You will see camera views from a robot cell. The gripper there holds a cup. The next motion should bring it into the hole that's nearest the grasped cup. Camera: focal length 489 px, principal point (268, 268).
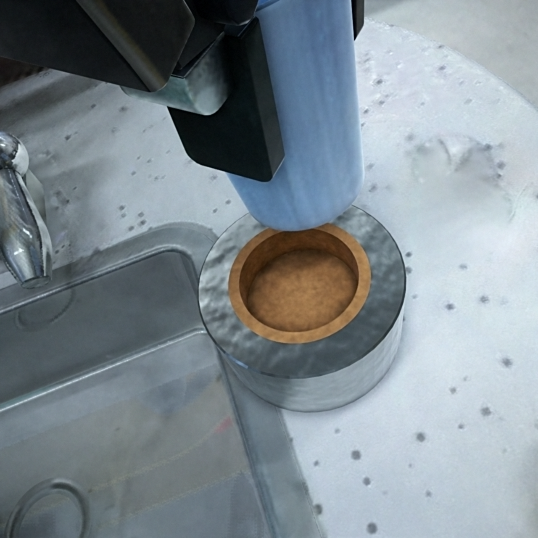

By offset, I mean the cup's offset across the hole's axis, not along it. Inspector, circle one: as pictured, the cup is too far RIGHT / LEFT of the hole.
Right

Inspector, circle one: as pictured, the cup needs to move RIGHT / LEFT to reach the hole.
Left

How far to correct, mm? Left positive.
8.0 mm

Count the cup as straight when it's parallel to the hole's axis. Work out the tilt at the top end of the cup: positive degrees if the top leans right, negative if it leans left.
-6°

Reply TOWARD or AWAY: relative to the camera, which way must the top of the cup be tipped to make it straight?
TOWARD

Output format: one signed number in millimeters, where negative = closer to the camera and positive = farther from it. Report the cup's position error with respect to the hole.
16.7

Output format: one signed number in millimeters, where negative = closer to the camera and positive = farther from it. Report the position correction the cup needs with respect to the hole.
-16.7
